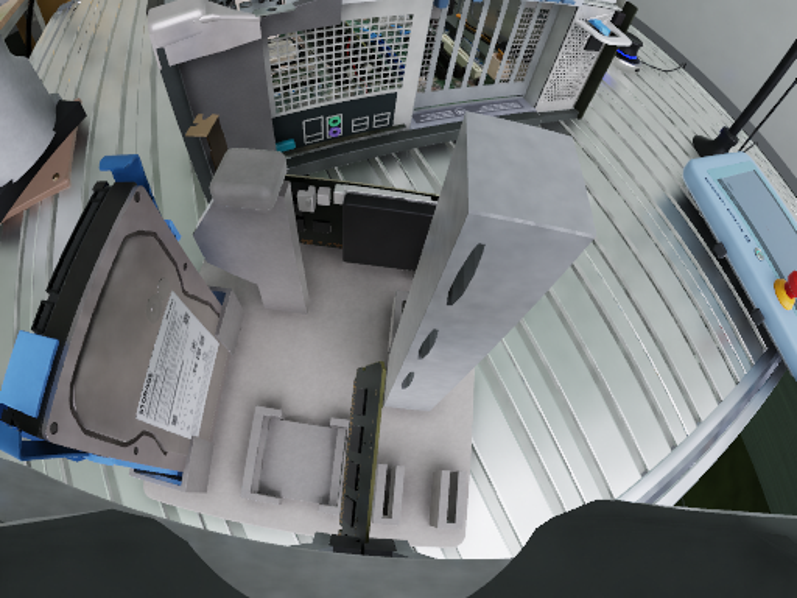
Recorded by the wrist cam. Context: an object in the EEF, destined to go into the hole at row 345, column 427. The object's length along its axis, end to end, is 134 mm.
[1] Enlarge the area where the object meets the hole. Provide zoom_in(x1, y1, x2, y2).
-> zoom_in(210, 160, 610, 560)
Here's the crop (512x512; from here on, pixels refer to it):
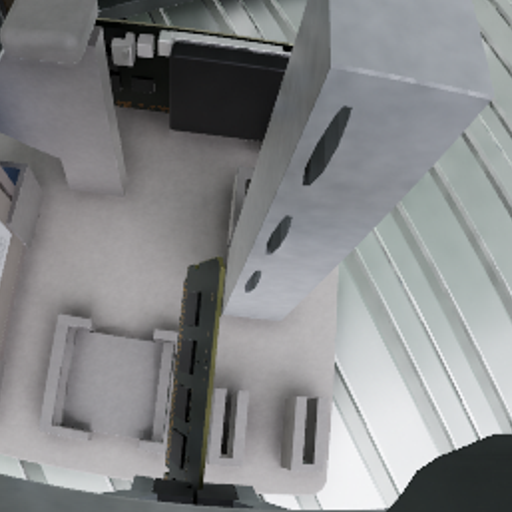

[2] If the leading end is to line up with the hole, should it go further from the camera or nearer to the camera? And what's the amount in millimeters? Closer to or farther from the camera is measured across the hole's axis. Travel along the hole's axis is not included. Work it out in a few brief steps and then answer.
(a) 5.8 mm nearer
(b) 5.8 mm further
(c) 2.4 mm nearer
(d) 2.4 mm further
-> Leading end at x=204, y=261, hole at x=277, y=237
Gap along the axis ≈ 11.3 mm
Pushed straight in, it lands at x=209, y=223
Its miss has a component of 7.3 px nearer to the camera
Scale that way ≈ 1.26 px/mm
Offset = 7.3 / 1.26 = 5.8 mm
So: b

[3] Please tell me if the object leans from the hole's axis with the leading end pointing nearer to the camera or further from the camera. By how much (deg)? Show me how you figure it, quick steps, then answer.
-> If it were straight, the object would be seen about 73° from end-on
It's seen about 82° from end-on
Its rear end leans 82 - 73 = 9° further from the camera, so its leading end points nearer to the camera
So: Nearer, 9°

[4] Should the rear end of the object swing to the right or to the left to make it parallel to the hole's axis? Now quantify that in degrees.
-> 0°

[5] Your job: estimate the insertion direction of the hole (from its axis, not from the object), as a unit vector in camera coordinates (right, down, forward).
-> [0.09, -0.89, 0.45]

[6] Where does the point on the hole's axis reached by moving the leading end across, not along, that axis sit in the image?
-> x=275, y=274

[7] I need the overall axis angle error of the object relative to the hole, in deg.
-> 9°
